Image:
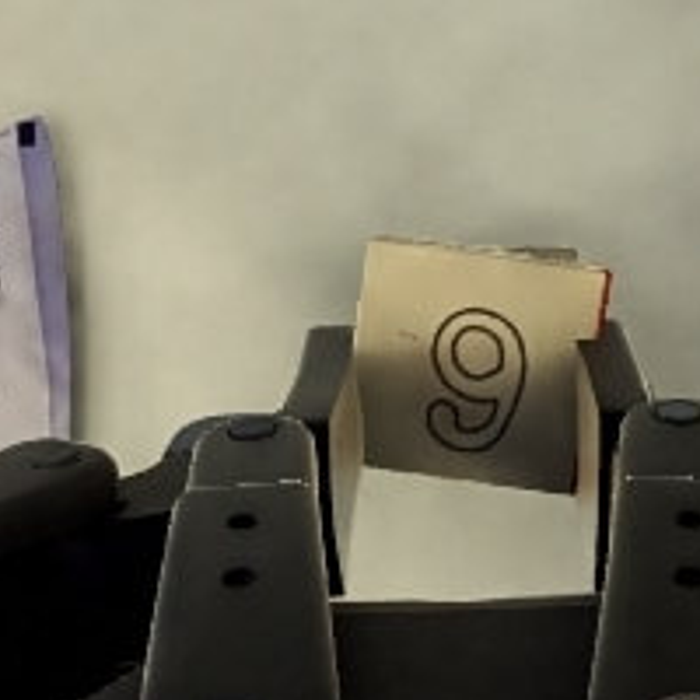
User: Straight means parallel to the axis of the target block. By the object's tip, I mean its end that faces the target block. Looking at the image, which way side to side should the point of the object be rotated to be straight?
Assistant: Right
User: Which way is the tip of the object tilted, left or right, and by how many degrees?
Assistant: Left, 2 degrees
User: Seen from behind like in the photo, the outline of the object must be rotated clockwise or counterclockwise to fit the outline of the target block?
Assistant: counterclockwise
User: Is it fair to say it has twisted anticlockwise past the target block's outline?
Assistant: No
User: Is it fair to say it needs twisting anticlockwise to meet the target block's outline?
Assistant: Yes
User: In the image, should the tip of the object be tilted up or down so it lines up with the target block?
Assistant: down
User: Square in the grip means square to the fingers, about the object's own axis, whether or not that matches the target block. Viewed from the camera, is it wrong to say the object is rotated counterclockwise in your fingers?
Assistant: Yes
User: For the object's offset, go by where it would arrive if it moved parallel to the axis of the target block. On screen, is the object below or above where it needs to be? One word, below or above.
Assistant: below
